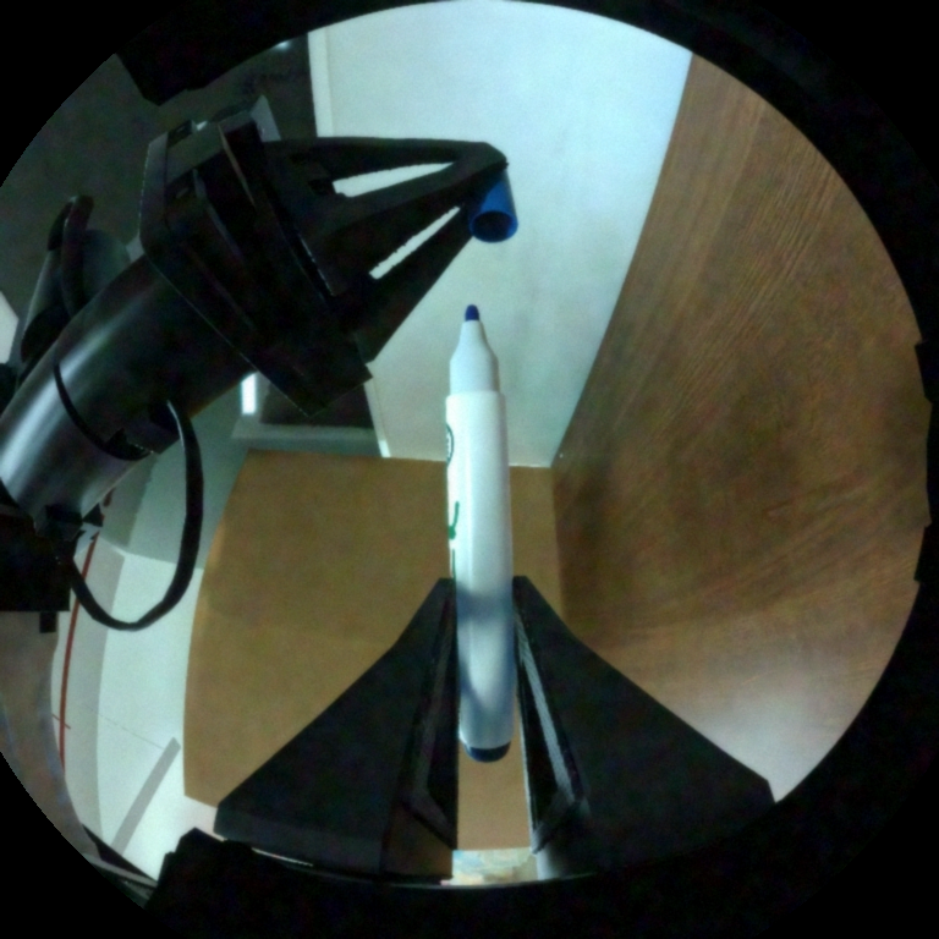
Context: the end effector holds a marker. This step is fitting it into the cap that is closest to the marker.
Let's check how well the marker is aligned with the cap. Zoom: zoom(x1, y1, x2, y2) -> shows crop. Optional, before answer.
zoom(320, 180, 550, 410)
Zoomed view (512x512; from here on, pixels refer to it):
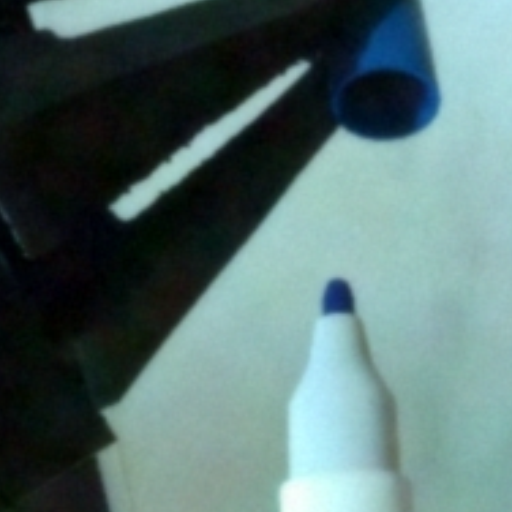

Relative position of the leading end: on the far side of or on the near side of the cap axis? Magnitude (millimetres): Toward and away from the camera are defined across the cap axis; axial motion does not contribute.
far side, 4.0 mm

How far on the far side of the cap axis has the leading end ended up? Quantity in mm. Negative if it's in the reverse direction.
4.0

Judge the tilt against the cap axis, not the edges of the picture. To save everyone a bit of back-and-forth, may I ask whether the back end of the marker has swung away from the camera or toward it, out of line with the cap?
Away

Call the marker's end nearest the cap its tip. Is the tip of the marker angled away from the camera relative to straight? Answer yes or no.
no

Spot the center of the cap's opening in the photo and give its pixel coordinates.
[385, 104]

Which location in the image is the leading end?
[337, 278]

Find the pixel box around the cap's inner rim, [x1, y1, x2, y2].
[337, 69, 434, 137]

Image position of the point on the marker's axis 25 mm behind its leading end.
[345, 465]

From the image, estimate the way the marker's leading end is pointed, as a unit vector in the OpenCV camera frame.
[-0.03, -1.00, 0.07]

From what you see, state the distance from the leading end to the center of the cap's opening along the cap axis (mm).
28.3 mm

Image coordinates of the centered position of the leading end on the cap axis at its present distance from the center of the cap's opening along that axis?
[401, 255]

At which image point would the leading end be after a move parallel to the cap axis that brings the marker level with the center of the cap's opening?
[330, 127]
